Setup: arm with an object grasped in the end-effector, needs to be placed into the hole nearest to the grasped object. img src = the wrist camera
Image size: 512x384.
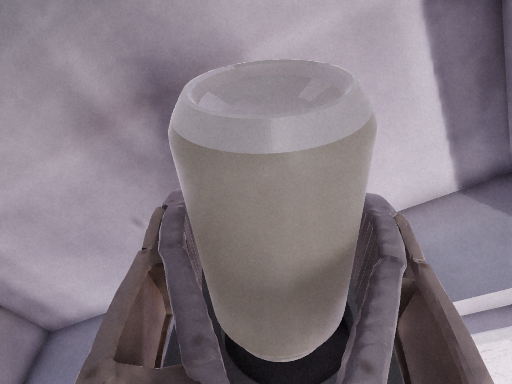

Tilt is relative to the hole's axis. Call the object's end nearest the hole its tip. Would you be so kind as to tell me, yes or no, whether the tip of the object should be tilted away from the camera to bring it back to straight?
Yes
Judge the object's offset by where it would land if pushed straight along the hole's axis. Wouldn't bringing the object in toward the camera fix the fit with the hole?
Yes
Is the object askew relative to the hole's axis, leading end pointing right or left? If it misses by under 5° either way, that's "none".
none
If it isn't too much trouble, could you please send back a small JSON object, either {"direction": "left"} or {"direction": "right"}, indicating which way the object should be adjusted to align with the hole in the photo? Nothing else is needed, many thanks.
{"direction": "right"}
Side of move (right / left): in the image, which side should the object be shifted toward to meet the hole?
Right
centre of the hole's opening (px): (285, 316)
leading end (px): (278, 310)
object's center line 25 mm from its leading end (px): (277, 281)
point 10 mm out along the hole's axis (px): (285, 306)
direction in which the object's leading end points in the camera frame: [0.07, 0.80, 0.60]
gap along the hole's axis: 0.9 mm
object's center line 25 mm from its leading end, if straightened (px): (277, 282)
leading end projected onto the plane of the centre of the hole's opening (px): (278, 311)
